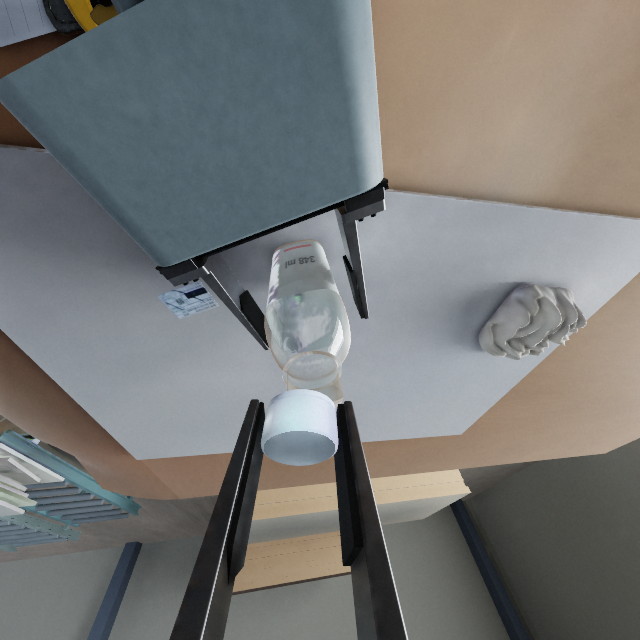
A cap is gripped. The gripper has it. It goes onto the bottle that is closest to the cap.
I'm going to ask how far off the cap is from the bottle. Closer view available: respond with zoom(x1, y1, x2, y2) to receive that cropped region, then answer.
zoom(240, 340, 380, 480)
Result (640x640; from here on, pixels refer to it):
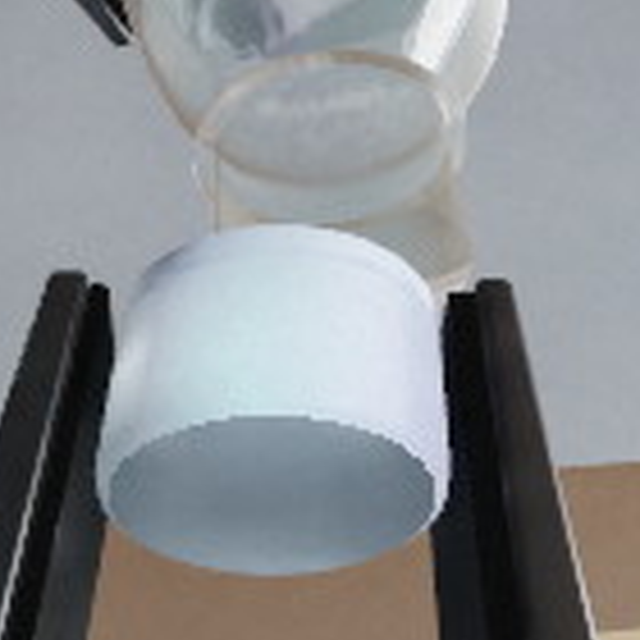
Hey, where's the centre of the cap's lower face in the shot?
(282, 323)
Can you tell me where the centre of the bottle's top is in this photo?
(346, 277)
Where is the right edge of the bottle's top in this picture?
(474, 262)
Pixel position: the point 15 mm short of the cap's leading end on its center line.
(276, 449)
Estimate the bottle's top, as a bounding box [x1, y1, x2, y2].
[215, 199, 473, 343]
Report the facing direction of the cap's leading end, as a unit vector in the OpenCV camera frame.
[-0.02, -0.57, 0.82]
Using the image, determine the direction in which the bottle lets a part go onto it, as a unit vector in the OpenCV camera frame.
[-0.12, -0.62, 0.77]
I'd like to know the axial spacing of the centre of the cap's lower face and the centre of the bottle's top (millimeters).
6
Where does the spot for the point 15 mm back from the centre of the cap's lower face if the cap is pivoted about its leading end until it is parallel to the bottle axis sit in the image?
(289, 452)
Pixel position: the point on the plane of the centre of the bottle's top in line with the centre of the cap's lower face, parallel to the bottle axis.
(280, 280)
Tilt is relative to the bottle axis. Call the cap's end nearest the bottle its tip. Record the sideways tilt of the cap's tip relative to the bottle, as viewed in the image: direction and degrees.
Right, 5°
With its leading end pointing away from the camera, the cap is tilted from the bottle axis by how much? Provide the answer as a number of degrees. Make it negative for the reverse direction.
+4
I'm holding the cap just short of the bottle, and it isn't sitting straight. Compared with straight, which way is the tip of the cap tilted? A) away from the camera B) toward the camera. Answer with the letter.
A
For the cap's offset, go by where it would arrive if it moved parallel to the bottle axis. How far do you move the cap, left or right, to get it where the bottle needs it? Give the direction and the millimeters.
8 mm right
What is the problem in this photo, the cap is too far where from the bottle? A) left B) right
A
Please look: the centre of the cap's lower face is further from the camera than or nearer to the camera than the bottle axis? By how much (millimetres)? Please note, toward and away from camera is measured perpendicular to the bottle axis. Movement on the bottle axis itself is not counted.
1 mm nearer
